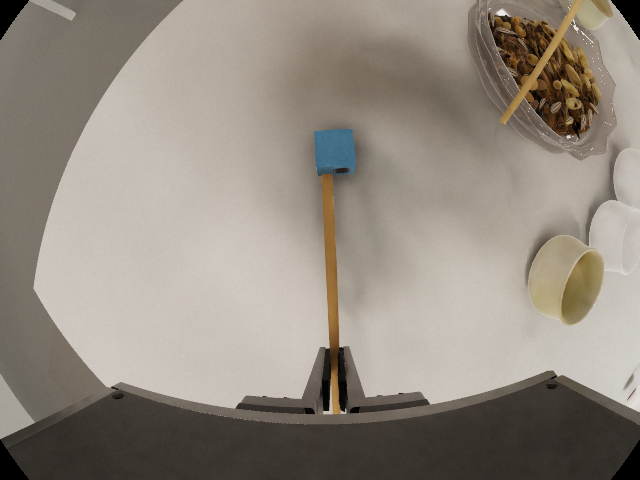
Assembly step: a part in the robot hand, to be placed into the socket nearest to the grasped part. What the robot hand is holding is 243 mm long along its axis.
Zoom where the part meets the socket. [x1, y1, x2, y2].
[280, 140, 380, 240]
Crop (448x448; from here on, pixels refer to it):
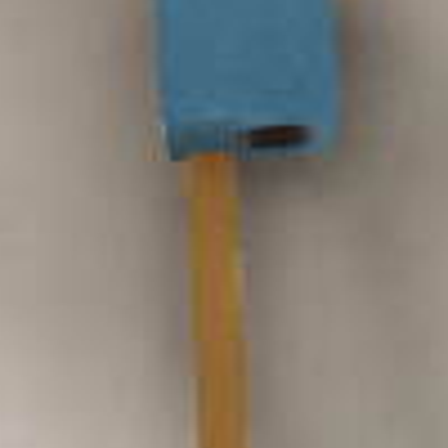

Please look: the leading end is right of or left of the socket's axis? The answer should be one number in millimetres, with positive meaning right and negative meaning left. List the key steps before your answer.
Leading end at (209, 155), socket at (275, 137)
Gap along the axis ≈ 1.0 mm
Pushed straight in, it lands at (209, 148)
Its miss has a component of 66.7 px left
Scale that way ≈ 7.19 px/mm
Offset = 66.7 / 7.19 = 9.3 mm
Final answer: -9.3

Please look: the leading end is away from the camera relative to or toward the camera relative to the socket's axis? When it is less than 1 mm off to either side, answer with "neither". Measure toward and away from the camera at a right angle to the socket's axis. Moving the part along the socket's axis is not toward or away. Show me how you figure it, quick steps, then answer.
Leading end at (209, 155), socket at (275, 137)
Gap along the axis ≈ 1.0 mm
Pushed straight in, it lands at (209, 148)
Its miss has a component of 6.6 px away from the camera
Scale that way ≈ 2.21 px/mm
Offset = 6.6 / 2.21 = 3.0 mm
Final answer: Away

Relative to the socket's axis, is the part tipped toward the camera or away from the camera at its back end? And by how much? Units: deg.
3° away

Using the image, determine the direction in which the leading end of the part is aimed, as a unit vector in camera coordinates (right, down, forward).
[-0.05, -1.00, 0.00]

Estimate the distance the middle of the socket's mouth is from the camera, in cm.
16.2 cm

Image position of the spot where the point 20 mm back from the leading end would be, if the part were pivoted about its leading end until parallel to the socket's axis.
(217, 294)

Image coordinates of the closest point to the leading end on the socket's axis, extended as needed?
(275, 144)

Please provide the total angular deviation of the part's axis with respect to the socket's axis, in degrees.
3
